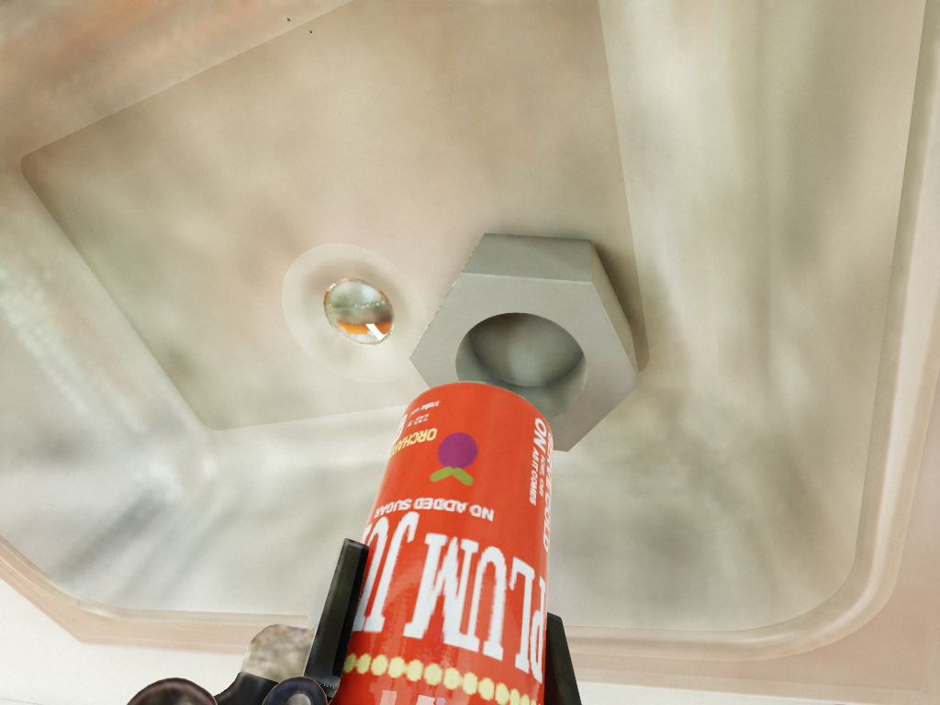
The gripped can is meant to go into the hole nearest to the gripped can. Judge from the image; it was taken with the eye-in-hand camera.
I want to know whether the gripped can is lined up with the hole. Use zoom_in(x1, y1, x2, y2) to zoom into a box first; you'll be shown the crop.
zoom_in(200, 125, 780, 705)
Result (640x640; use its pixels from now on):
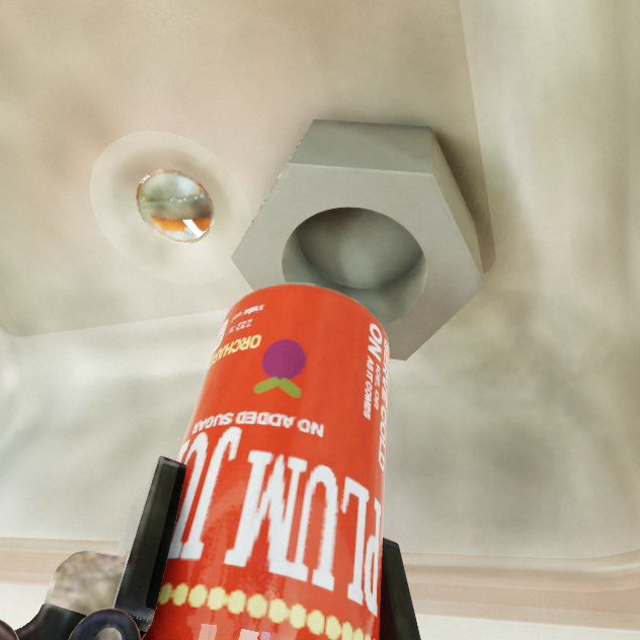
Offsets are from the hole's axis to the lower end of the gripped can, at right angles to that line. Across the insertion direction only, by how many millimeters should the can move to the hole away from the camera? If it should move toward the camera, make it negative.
-3.8 mm
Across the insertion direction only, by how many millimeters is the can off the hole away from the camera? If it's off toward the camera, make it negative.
+3.8 mm
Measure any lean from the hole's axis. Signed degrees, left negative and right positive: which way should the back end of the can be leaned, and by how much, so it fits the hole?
-4°
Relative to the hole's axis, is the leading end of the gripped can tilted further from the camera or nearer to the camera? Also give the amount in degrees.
11 degrees nearer
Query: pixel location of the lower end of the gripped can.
x=307, y=328
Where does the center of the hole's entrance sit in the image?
x=352, y=272
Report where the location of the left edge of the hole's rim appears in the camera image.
x=282, y=254
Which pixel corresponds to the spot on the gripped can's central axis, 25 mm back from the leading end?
x=295, y=391
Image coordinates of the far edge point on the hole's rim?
x=338, y=325
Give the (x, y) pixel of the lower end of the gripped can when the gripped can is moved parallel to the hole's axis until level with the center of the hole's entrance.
x=323, y=272
